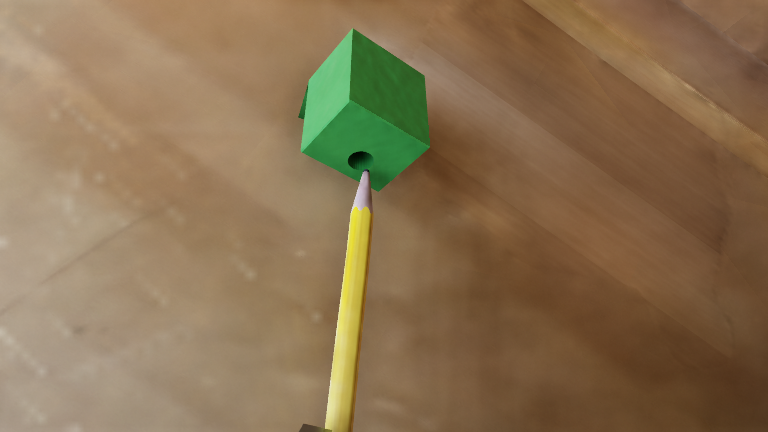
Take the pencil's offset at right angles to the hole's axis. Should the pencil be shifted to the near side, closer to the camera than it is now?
Yes

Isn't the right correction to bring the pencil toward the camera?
Yes

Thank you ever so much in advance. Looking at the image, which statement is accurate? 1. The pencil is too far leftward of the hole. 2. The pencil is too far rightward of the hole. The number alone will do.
2

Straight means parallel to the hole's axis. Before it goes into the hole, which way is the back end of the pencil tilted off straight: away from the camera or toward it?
The back end is tilted 10° away from the camera.

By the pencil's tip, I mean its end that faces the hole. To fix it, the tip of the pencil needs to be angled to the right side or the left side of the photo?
It needs to be angled to the left side.

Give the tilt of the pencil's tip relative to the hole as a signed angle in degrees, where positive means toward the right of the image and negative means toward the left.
+5°

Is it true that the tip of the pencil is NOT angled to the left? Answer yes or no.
yes
